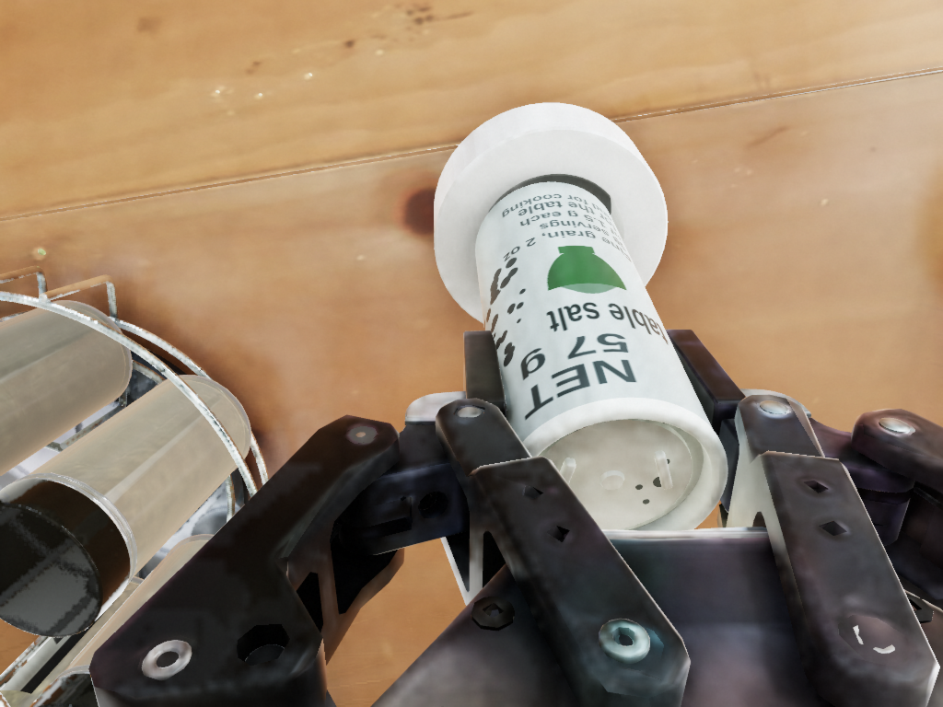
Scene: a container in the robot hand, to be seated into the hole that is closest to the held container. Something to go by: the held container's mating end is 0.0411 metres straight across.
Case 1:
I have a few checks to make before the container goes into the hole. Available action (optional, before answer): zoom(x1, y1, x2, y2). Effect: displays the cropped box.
zoom(320, 100, 760, 540)
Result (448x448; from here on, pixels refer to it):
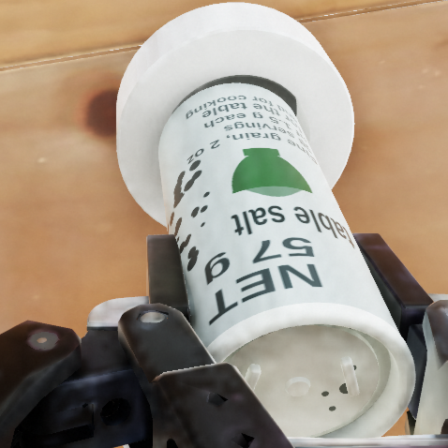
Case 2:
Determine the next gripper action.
Shift the container 0.2 cm right. Then guide it straight in.
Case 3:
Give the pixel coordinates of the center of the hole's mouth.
[235, 145]
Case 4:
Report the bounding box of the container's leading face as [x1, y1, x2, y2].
[158, 81, 300, 208]
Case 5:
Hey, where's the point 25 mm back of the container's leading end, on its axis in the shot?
[242, 194]
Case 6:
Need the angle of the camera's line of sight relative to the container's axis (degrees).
29.5
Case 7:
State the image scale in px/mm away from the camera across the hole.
3.1
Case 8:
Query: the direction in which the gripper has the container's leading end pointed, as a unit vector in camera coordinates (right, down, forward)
[-0.05, -0.60, 0.80]
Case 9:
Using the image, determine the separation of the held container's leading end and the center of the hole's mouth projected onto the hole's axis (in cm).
0.1
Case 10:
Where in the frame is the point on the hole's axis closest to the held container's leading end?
[236, 147]
